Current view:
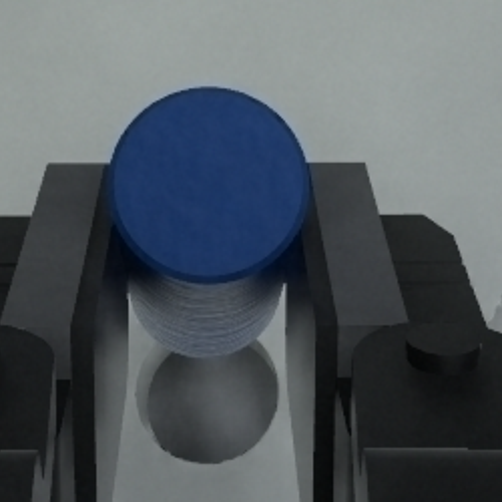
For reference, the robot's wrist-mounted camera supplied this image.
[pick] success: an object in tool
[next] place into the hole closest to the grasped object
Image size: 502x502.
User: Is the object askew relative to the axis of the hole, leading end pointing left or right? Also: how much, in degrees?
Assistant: Left, 4°
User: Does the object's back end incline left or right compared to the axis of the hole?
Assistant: Right
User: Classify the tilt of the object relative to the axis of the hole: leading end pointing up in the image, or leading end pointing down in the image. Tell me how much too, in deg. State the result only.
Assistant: Up, 1°
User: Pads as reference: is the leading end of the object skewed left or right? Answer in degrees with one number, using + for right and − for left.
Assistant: -1
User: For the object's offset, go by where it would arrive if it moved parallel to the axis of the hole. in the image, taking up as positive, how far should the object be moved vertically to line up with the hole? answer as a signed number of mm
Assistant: -8 mm
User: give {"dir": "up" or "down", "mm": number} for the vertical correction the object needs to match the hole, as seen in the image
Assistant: {"dir": "down", "mm": 8}
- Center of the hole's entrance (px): (206, 391)
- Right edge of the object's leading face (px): (281, 283)
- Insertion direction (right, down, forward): [0.04, 0.29, 0.96]
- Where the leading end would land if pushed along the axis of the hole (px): (222, 327)
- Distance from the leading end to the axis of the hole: 8 mm
